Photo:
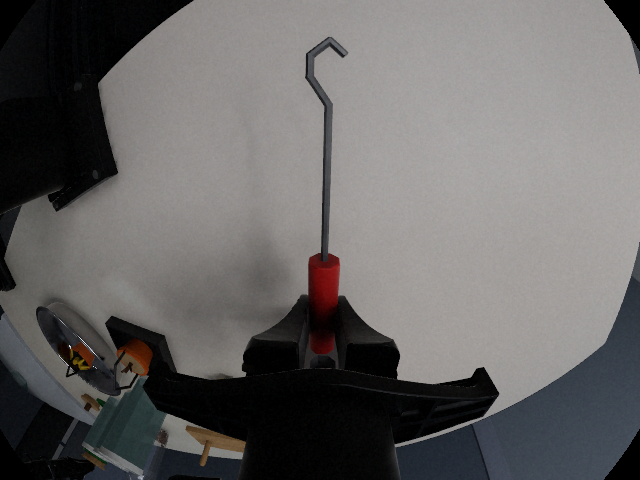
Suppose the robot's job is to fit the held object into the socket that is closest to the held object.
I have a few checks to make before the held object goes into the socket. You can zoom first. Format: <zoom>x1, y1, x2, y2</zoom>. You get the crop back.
<zoom>270, 250, 400, 380</zoom>
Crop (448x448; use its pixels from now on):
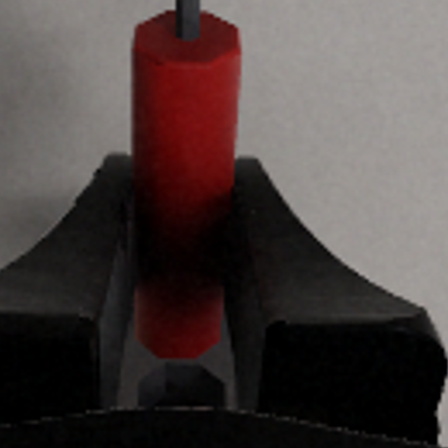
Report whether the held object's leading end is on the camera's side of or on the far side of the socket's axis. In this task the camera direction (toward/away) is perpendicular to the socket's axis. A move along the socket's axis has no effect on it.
Far side
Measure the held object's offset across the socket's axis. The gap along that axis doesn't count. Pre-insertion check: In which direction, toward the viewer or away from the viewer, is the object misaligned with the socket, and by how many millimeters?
Away from the viewer, 2.5 mm
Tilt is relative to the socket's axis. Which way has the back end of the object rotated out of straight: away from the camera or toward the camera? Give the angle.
Toward the camera, 2°
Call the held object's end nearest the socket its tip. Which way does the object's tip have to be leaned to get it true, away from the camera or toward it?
Toward
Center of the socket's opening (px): (182, 396)
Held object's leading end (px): (177, 329)
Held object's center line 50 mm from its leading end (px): (183, 149)
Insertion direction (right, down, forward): [-0.04, 0.91, 0.41]
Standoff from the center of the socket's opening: 20.4 mm
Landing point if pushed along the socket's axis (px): (173, 387)
